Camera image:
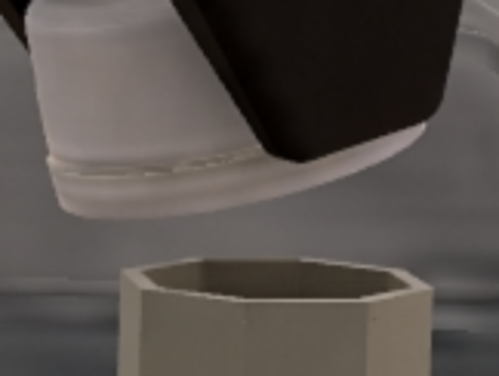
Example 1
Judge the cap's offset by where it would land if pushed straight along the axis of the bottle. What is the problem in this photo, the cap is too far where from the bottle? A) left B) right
A
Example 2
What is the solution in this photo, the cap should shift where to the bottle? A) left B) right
B
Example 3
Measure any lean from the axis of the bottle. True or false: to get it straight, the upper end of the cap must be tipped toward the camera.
False
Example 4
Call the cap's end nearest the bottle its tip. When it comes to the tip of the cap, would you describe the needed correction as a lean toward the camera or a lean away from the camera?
Toward
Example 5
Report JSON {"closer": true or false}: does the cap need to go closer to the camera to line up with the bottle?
{"closer": true}
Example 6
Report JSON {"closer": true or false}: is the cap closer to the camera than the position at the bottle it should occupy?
{"closer": false}
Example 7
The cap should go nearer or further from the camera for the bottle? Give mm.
Nearer, 15 mm.
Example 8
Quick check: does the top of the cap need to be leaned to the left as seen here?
No.
